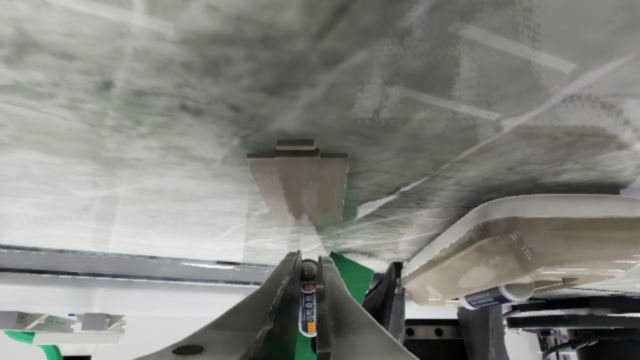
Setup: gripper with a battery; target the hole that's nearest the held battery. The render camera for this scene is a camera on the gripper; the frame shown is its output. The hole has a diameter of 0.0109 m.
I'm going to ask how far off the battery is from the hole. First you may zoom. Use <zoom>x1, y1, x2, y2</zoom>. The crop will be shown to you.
<zoom>250, 230, 380, 360</zoom>
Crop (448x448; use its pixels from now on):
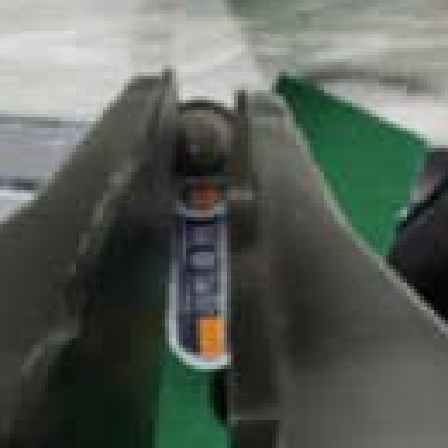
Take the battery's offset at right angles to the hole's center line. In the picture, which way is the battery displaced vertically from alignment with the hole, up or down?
Up
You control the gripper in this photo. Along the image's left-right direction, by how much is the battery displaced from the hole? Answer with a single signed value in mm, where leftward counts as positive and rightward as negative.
+5.5 mm
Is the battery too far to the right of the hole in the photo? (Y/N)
N
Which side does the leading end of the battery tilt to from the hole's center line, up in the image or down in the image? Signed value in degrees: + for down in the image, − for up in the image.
26
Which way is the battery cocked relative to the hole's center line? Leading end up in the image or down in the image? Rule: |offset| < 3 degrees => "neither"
down
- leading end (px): (209, 332)
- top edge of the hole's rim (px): (251, 345)
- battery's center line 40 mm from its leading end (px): (199, 149)
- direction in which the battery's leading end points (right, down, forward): [0.01, 0.75, 0.66]
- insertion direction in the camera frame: [-0.01, 0.39, 0.92]
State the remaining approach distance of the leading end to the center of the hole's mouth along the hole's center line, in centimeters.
Unclear from nearly end-on: about 0.00 to 0.70 cm. A look from the side would help.
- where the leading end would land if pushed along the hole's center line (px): (209, 333)
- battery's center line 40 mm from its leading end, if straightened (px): (205, 321)
